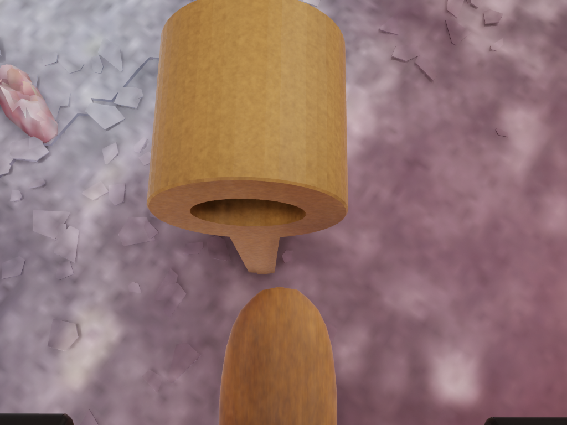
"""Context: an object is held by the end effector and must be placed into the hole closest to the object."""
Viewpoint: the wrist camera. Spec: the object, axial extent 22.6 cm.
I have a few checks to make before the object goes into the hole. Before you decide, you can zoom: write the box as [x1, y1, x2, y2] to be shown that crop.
[90, 75, 440, 425]
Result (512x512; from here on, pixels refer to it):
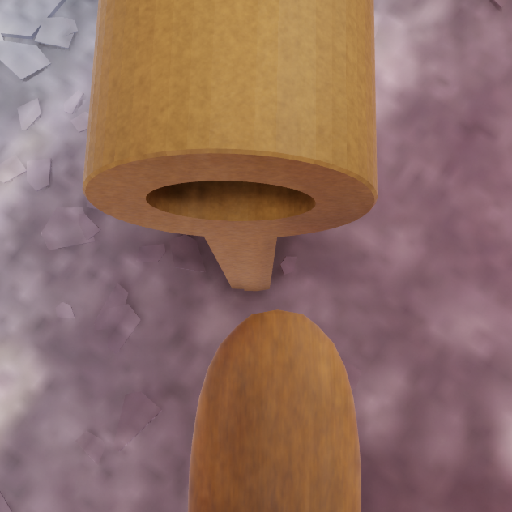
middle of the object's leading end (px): (278, 309)
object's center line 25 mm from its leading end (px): (276, 457)
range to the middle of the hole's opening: 16.0 cm
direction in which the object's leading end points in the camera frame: [0.01, -0.99, 0.14]
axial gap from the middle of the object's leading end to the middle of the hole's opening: 20 mm
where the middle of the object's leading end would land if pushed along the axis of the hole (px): (279, 197)
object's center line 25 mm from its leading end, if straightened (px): (275, 459)
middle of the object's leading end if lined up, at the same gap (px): (227, 312)

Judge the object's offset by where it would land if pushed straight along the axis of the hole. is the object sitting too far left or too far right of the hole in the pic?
too far right

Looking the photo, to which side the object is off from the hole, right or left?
Right

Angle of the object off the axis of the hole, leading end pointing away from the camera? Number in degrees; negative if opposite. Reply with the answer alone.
-9

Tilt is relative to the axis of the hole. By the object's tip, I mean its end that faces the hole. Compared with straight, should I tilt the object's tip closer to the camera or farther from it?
Farther from the camera.

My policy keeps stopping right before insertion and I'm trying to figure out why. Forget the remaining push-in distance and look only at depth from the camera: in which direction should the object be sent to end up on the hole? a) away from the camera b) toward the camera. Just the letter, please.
a

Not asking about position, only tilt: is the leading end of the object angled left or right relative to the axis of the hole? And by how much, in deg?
left, 1°
